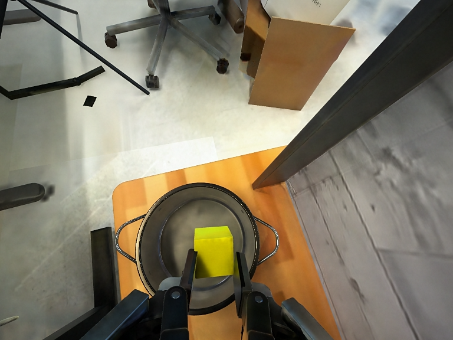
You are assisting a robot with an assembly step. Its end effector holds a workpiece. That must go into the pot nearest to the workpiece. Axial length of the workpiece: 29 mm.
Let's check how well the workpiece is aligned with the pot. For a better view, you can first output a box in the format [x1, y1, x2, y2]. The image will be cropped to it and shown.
[80, 100, 320, 340]
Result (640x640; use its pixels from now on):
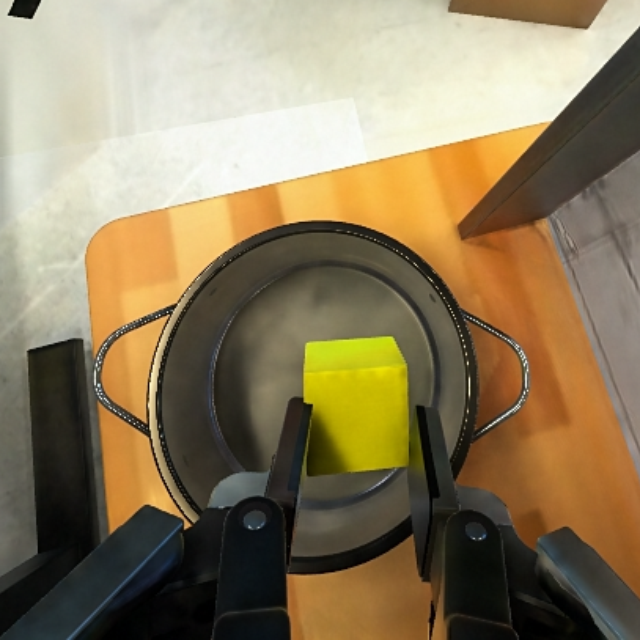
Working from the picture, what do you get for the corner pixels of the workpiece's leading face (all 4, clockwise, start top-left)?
[305, 341], [392, 335], [395, 420], [308, 428]
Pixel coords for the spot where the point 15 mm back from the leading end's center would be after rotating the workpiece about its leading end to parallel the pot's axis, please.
[350, 383]
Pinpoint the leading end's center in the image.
[351, 381]
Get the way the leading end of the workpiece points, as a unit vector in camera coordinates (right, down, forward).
[-0.14, 0.00, 0.99]
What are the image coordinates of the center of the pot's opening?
[316, 379]
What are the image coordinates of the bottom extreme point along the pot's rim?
[308, 559]
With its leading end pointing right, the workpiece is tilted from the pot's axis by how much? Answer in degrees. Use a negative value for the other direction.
-4.4
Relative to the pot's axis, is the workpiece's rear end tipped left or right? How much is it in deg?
4.4 degrees right
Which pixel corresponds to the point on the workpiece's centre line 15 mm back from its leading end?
[354, 399]
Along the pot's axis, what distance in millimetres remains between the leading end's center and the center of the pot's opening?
Can't tell exactly from nearly end-on: probably 28 to 51 mm. A look from the side would help.
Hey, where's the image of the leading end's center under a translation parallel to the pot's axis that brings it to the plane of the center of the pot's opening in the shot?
[351, 378]
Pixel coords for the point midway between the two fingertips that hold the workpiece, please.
[360, 431]
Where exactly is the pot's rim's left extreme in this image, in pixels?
[160, 379]
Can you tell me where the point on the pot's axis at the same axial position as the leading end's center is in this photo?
[310, 382]
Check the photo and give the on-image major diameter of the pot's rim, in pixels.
332
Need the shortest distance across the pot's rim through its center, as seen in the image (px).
304
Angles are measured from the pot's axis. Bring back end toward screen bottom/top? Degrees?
Toward screen top, 18.6°
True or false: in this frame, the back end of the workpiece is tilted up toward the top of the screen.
False
